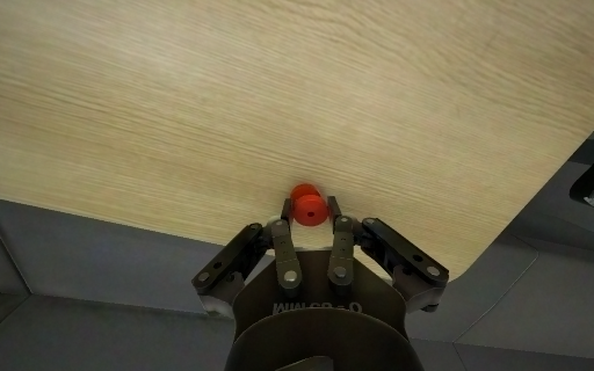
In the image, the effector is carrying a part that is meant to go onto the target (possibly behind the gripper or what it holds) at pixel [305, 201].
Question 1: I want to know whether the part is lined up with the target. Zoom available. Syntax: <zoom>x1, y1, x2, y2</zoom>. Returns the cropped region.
<zoom>250, 140, 370, 260</zoom>
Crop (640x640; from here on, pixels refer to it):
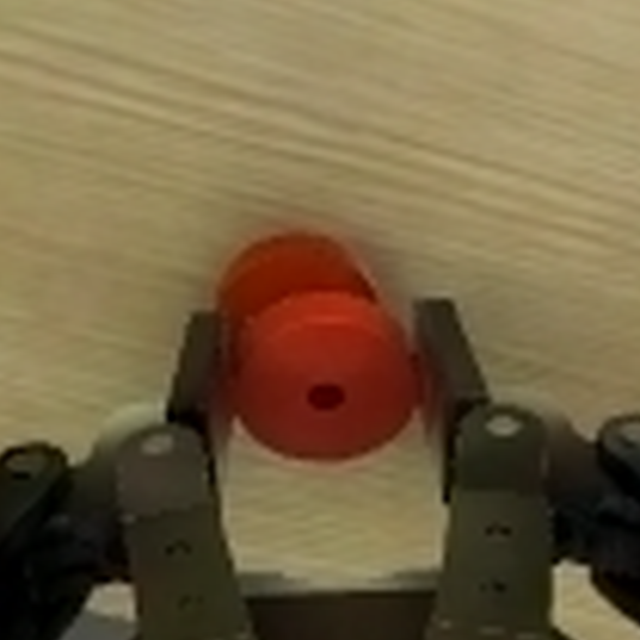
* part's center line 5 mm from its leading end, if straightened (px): (325, 376)
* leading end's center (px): (322, 363)
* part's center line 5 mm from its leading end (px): (324, 380)
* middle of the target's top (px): (298, 327)

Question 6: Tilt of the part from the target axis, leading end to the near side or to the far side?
near side

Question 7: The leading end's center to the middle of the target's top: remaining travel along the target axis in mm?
Hard to tell from this far: probably 2 to 24 mm. A closer look would settle it.
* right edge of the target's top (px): (382, 311)
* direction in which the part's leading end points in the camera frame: [0.00, -0.54, 0.84]
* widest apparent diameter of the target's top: 168 px
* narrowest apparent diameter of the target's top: 149 px
